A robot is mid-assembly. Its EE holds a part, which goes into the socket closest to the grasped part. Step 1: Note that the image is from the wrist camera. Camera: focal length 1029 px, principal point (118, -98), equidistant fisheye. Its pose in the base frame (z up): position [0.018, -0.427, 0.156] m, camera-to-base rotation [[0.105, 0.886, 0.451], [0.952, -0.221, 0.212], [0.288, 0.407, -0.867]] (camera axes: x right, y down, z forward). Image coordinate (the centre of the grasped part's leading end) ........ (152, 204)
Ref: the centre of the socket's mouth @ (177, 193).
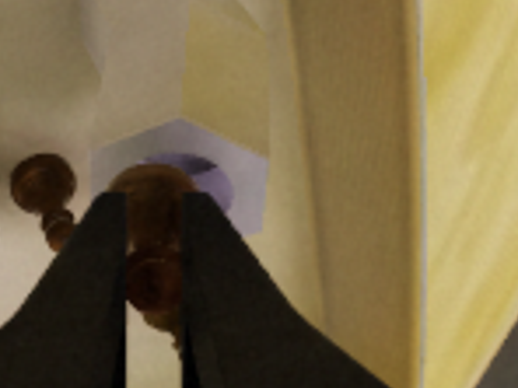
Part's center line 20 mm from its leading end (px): (152, 301)
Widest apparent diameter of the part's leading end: 104 px
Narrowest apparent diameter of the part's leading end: 86 px
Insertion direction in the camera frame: [0.11, -0.47, 0.88]
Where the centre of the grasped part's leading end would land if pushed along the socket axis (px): (159, 150)
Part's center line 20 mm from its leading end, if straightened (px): (138, 326)
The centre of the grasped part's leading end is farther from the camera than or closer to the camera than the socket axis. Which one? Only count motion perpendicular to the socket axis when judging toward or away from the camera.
Closer
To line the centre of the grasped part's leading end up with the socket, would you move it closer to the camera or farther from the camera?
Farther
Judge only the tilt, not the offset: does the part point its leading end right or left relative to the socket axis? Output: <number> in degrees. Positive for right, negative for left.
-4
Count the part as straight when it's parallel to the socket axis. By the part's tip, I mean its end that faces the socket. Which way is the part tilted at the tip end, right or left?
Left
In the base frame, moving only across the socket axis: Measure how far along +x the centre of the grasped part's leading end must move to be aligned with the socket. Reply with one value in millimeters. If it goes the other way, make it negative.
8
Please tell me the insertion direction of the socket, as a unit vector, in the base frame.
[-0.01, 0.39, -0.92]
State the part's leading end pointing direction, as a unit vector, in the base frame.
[0.20, 0.29, -0.94]
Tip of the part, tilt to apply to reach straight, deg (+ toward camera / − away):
12°
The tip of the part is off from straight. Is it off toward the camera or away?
away
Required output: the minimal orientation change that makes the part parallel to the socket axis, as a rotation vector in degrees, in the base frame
[5, 11, 4]
